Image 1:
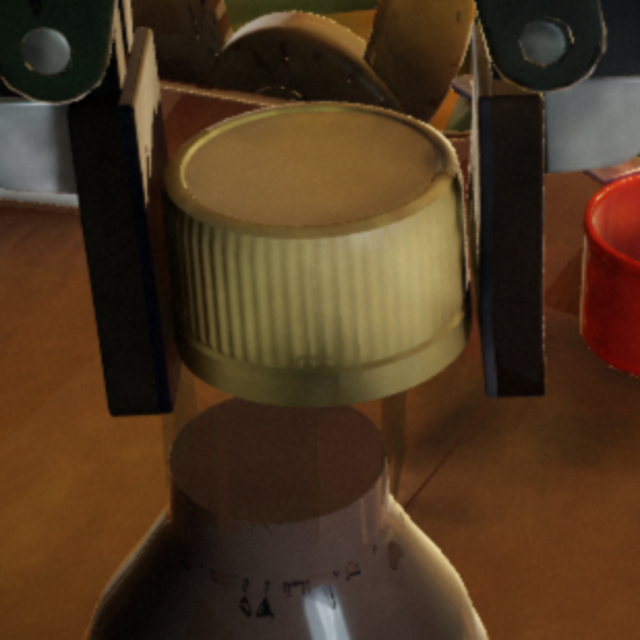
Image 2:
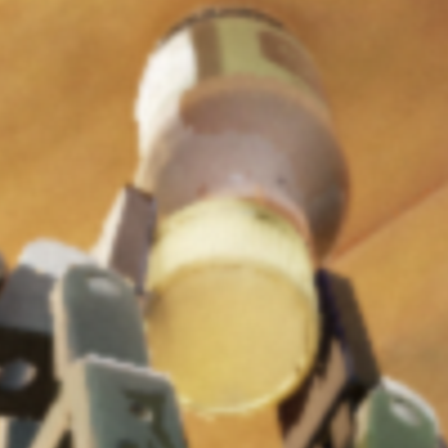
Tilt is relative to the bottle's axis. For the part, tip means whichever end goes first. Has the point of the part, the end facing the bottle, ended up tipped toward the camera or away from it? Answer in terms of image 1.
Toward the camera

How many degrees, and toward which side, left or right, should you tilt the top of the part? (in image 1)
2.7 degrees, right

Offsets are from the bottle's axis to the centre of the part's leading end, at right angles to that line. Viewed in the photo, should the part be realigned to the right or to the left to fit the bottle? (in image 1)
Left

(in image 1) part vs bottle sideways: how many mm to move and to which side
4.6 mm, left

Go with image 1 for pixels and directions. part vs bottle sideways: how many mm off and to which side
4.6 mm, right

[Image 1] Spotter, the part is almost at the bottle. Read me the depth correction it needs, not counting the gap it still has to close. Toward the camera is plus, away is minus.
+1.7 mm
